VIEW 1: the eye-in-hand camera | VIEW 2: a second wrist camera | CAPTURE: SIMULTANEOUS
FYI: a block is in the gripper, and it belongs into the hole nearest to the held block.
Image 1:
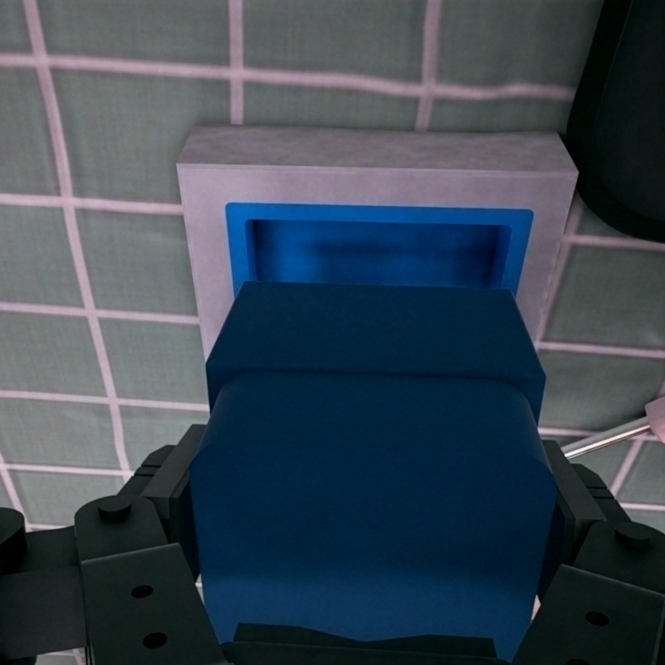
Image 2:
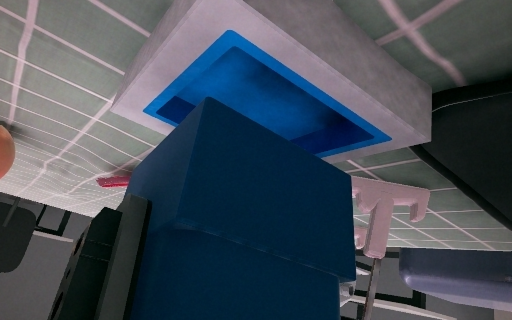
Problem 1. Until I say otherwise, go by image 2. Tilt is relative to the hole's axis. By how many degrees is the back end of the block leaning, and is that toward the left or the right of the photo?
4.1°, toward the right.
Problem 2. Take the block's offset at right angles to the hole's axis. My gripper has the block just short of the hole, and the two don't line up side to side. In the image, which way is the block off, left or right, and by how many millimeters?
Left, 3.8 mm
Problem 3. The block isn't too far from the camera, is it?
Yes, it is.
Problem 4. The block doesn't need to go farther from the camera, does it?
No, it doesn't.
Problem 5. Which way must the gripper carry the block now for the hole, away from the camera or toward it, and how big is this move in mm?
Toward the camera, 6.5 mm.
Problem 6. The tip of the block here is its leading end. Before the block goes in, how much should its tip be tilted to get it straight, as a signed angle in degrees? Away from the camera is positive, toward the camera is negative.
-11.1°
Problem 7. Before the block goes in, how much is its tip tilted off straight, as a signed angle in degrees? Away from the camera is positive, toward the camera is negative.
+11.1°
